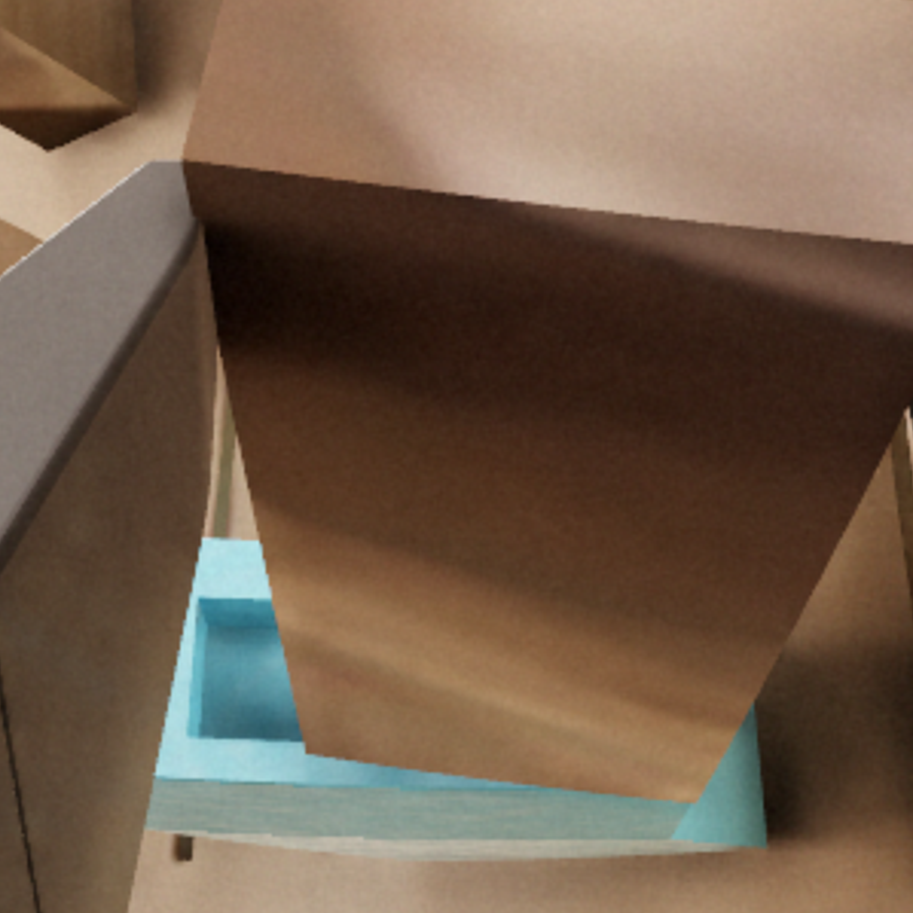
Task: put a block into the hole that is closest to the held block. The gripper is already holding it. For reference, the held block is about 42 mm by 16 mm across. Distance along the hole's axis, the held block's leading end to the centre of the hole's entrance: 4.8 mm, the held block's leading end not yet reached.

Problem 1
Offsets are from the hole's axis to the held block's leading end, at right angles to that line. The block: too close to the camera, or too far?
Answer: Too close
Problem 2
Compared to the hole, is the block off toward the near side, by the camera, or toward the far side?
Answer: Toward the near side, 5.5 mm.
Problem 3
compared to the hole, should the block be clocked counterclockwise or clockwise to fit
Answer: counterclockwise
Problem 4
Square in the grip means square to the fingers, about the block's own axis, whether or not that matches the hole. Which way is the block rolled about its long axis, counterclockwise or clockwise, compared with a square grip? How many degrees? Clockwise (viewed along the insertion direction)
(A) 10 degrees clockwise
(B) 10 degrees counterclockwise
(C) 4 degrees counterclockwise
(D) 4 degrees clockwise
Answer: A
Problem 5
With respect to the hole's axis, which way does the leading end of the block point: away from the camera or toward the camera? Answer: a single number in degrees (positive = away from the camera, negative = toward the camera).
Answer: -1
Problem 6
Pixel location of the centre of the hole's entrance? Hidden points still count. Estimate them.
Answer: (383, 672)
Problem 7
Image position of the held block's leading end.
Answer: (510, 712)
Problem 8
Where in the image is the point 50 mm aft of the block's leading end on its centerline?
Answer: (534, 548)
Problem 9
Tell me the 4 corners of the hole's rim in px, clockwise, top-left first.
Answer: (197, 596), (574, 604), (576, 745), (186, 737)
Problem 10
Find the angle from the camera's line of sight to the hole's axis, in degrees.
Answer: 17 degrees
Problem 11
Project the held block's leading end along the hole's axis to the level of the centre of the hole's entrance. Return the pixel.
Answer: (508, 723)
